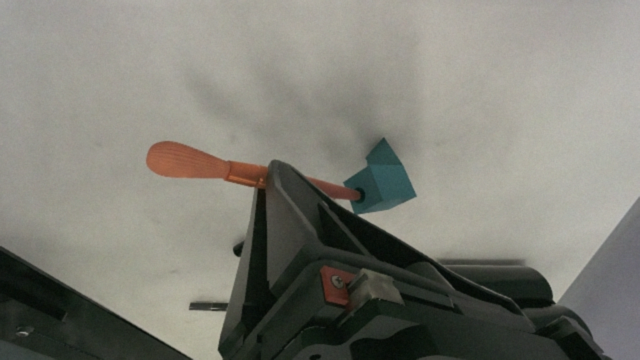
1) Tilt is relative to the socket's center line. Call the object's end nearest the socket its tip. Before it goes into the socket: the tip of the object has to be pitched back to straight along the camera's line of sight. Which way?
Toward the lens

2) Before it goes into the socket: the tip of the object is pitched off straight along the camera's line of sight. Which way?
Away from the lens

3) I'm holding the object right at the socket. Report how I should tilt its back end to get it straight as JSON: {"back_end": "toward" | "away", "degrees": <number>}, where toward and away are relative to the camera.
{"back_end": "away", "degrees": 2}

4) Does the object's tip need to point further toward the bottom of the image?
No

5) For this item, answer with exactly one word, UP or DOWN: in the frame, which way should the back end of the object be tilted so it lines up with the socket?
DOWN

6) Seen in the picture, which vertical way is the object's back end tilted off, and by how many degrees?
Up, 11°
